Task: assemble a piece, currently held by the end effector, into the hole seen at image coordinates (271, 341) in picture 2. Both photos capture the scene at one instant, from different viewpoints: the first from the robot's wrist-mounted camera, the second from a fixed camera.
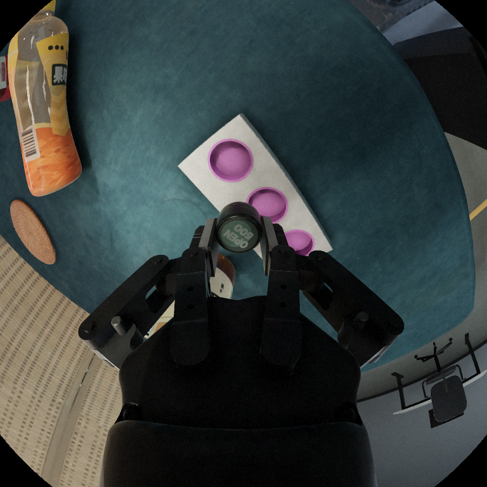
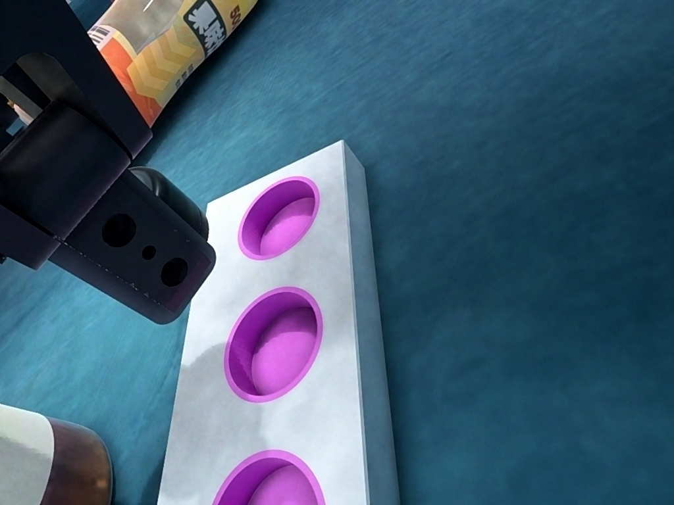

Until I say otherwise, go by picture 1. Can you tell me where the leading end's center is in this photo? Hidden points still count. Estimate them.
(239, 220)

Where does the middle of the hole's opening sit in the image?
(266, 206)

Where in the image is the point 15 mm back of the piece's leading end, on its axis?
(238, 232)

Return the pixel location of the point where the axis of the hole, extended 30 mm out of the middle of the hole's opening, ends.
(265, 226)

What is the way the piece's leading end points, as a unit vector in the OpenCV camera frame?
[-0.01, -0.58, 0.82]

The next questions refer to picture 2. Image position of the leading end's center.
(164, 249)

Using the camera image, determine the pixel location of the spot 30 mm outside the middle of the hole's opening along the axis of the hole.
(199, 298)

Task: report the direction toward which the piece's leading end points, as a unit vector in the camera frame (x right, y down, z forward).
[0.38, 0.50, 0.78]

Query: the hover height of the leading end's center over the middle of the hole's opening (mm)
35.6 mm

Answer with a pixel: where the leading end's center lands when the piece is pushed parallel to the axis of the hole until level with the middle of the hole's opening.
(246, 303)

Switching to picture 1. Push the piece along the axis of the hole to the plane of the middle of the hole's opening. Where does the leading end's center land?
(244, 198)

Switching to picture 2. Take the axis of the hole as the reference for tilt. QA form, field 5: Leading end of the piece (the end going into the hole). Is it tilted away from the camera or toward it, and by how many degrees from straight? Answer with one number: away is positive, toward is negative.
7°

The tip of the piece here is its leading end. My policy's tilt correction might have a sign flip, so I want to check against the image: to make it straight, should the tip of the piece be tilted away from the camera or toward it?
The tip should be tilted toward the camera.

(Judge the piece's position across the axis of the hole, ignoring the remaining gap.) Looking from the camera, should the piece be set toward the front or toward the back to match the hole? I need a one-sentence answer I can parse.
It should be set toward the front.

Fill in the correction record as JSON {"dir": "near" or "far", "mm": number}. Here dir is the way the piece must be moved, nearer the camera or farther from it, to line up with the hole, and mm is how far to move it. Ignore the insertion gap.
{"dir": "near", "mm": 18.7}

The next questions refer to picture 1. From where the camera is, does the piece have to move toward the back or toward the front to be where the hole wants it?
back

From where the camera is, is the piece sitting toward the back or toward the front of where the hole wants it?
front
